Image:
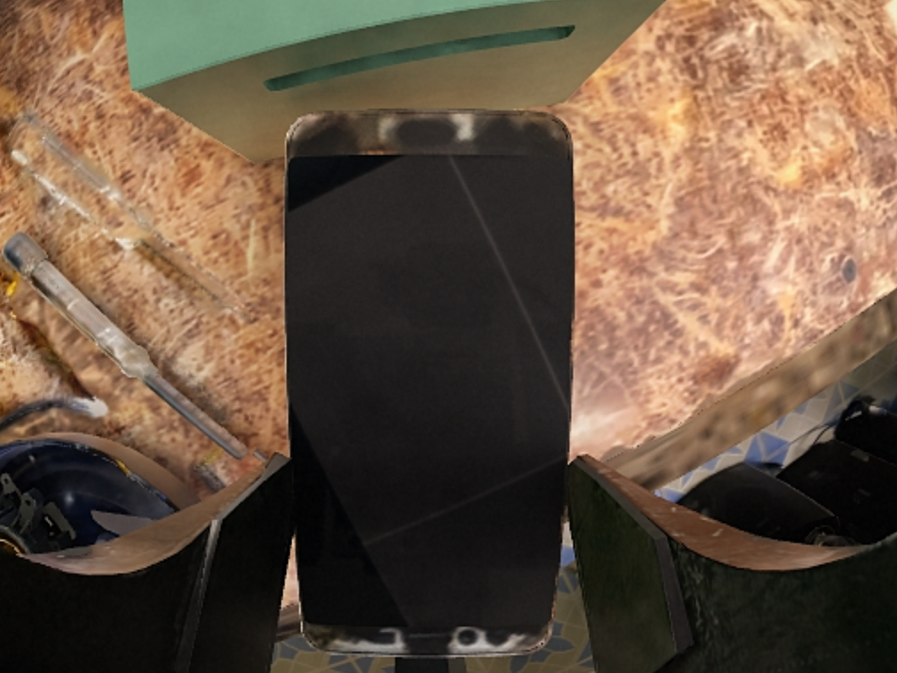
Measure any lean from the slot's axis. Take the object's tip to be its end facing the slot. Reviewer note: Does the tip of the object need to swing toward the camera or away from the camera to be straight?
The tip needs to swing 2.8° toward the camera.
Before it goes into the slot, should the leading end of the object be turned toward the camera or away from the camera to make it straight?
toward
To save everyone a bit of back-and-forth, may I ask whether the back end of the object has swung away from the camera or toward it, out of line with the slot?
Toward
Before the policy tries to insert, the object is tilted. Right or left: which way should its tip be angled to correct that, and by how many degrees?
Left, 11.3 degrees
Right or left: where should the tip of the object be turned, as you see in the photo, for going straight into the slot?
left
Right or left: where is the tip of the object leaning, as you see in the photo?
right
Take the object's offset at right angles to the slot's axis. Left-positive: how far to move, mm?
-1.3 mm
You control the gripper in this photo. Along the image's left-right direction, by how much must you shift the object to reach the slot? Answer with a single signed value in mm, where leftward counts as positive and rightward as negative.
-1.3 mm
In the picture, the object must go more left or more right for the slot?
More right
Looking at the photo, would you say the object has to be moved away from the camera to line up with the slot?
No
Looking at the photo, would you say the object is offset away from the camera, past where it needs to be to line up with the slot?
Yes
